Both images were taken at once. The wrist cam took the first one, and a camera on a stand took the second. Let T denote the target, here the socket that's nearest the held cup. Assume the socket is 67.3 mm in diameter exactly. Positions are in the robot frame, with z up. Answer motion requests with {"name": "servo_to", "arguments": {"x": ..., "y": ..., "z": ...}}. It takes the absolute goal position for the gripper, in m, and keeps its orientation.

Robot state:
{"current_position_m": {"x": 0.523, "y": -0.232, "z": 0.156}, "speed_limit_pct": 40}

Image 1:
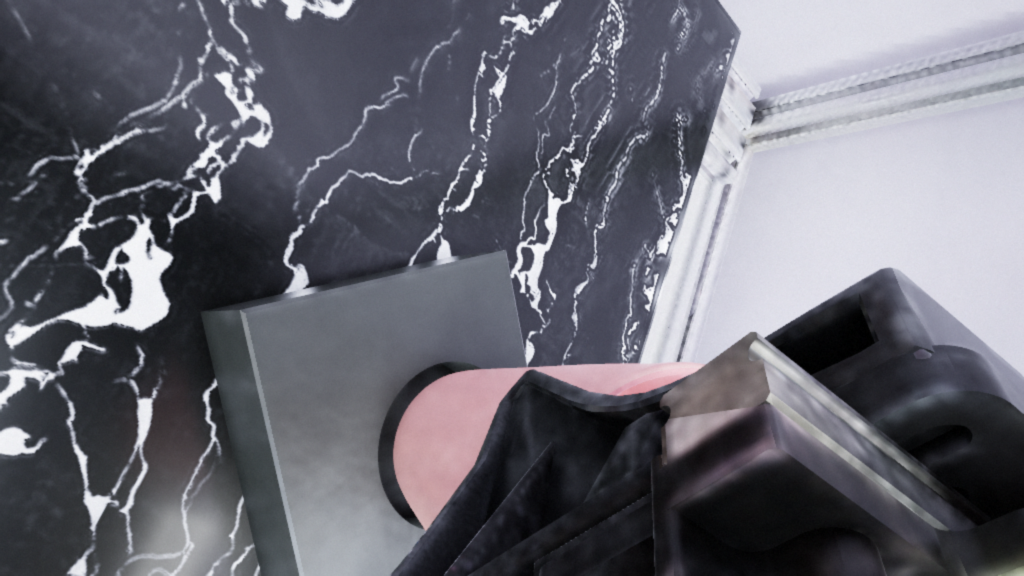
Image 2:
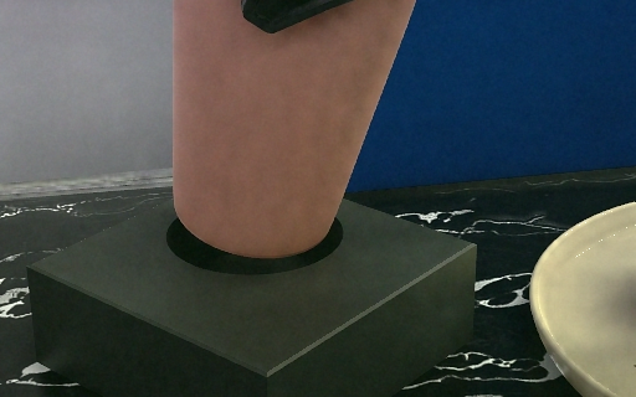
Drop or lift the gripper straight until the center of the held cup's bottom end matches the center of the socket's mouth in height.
{"name": "servo_to", "arguments": {"x": 0.523, "y": -0.232, "z": 0.146}}
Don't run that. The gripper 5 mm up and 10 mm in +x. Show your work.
Now at {"x": 0.523, "y": -0.232, "z": 0.156}
Move by {"x": 0.010, "y": 0.000, "z": 0.005}
x: 0.523 + 0.010 = 0.533
y: -0.232 + 0.000 = -0.232
z: 0.156 + 0.005 = 0.161
So: {"name": "servo_to", "arguments": {"x": 0.533, "y": -0.232, "z": 0.161}}
